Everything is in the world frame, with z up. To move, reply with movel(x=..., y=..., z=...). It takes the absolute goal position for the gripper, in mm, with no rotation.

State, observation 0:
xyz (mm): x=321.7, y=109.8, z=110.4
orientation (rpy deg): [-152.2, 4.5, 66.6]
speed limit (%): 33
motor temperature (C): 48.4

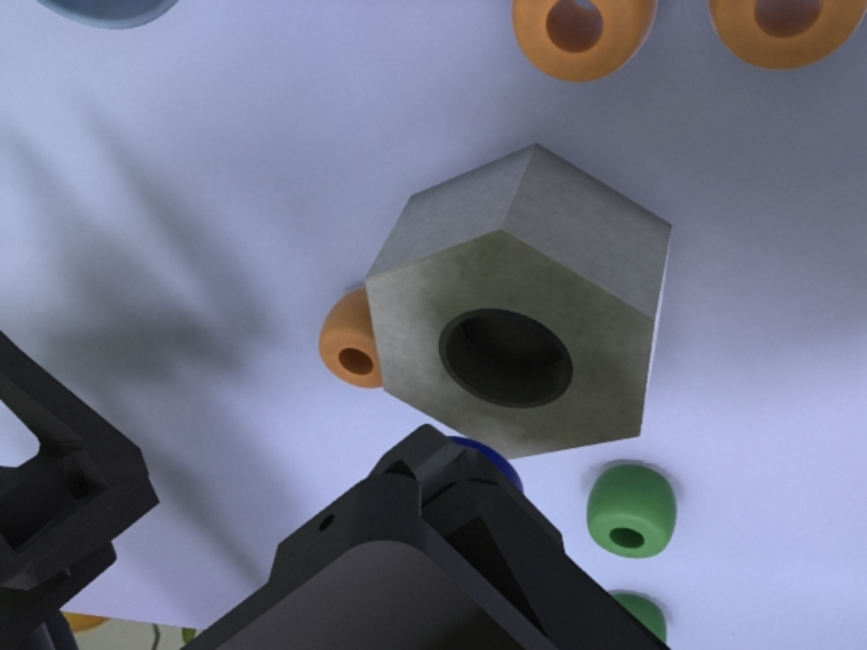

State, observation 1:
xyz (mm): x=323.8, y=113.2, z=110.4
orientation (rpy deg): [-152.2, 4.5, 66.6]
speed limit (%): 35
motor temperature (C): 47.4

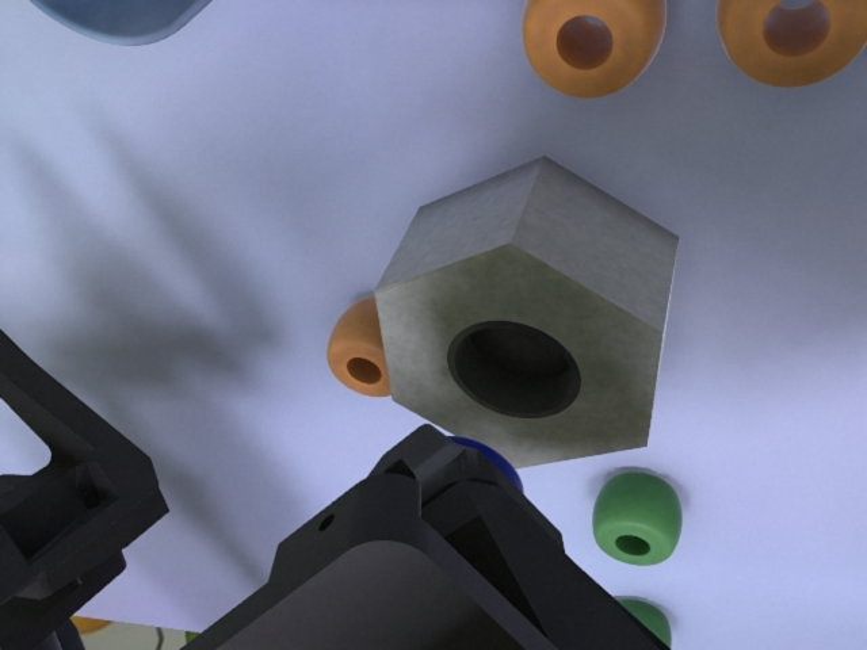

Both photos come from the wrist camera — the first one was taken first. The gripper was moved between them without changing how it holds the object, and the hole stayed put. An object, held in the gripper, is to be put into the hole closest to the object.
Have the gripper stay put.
movel(x=323.8, y=113.2, z=110.4)
